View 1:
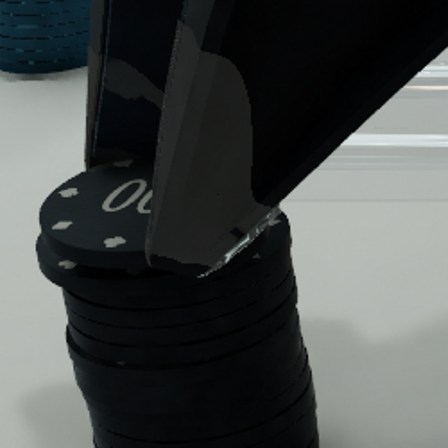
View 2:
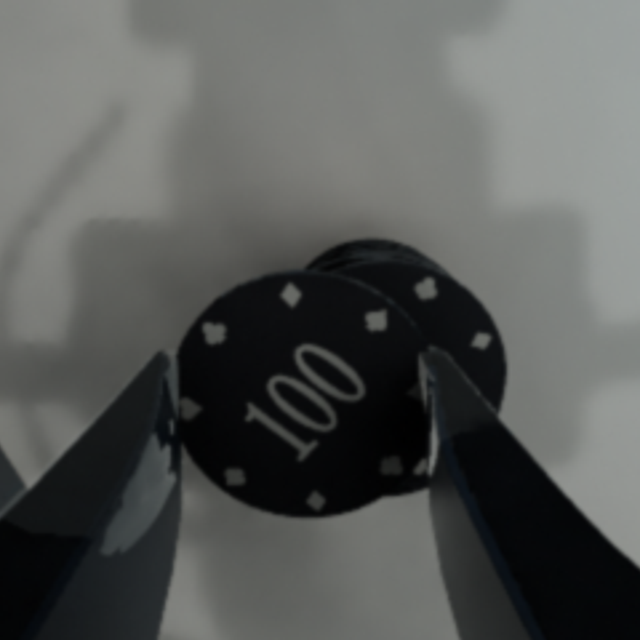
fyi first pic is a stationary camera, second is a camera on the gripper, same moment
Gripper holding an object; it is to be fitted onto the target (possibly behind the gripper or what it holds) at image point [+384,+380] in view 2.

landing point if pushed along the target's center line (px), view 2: [306, 380]
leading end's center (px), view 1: [161, 213]
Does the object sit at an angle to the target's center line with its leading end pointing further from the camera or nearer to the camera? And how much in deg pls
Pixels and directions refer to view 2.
1° further
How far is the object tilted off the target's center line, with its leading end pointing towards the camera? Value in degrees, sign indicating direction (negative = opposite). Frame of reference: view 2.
-1
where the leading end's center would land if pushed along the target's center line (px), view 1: [167, 255]
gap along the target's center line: 0.73 cm
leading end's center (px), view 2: [304, 396]
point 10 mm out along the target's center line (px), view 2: [389, 403]
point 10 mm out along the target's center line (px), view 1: [141, 172]
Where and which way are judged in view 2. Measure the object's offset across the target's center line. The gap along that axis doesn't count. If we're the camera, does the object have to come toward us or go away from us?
away from us
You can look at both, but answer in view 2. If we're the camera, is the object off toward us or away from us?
toward us
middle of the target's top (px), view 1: [150, 227]
